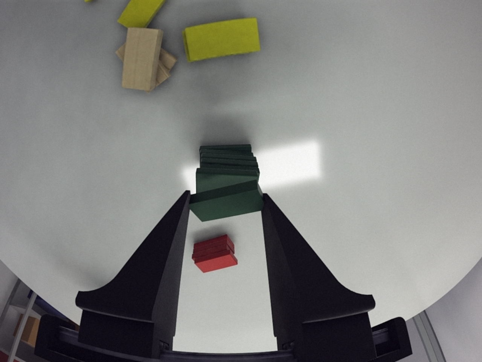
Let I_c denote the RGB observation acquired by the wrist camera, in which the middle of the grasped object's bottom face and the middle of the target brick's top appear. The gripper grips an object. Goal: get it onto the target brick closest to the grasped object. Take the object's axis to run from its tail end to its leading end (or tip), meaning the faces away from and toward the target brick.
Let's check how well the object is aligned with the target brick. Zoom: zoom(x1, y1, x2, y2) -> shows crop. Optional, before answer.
zoom(170, 120, 290, 240)
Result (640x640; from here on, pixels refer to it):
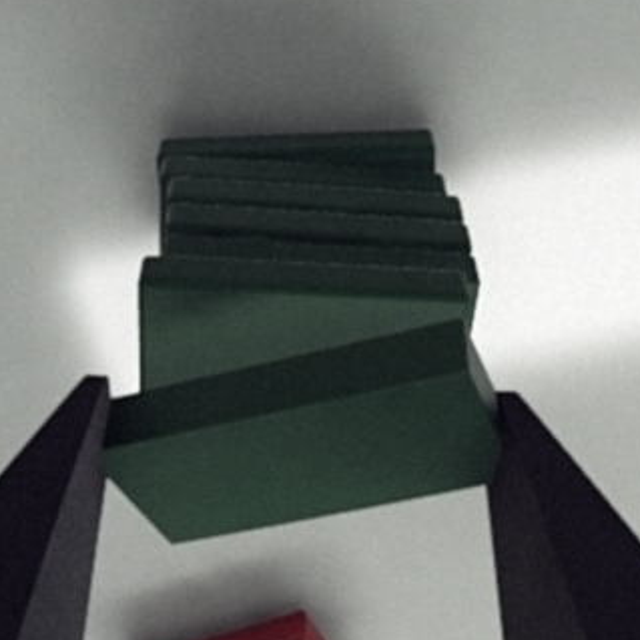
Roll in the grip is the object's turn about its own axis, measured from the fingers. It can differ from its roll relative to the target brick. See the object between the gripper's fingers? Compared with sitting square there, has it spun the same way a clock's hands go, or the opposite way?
It has spun the opposite way to a clock's hands, by 23.8°.
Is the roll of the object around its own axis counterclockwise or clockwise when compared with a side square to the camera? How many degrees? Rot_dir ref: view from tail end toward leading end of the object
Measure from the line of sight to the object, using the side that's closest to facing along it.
Counterclockwise, 21.5°
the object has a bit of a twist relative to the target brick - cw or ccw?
ccw
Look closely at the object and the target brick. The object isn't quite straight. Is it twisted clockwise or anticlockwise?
anticlockwise
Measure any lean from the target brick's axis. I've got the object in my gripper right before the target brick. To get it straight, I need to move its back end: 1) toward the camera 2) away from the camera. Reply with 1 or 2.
1
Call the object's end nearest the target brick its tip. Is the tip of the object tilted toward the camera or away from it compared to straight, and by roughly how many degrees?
Toward the camera, 16.0°
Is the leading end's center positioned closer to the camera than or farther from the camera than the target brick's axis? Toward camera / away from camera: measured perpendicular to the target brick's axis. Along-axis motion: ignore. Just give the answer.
Closer
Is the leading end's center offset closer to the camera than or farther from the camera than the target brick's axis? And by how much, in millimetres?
Closer, 9.2 mm
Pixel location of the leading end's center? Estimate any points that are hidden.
(303, 415)
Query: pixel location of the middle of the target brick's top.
(299, 358)
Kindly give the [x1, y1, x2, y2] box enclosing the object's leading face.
[89, 314, 513, 496]
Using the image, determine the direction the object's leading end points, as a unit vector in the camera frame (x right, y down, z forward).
[-0.03, -0.78, 0.63]
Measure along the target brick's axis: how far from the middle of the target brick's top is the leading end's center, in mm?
23.0 mm
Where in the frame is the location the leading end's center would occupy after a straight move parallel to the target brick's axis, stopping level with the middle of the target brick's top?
(303, 299)
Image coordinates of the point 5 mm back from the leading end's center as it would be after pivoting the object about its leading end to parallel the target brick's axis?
(304, 444)
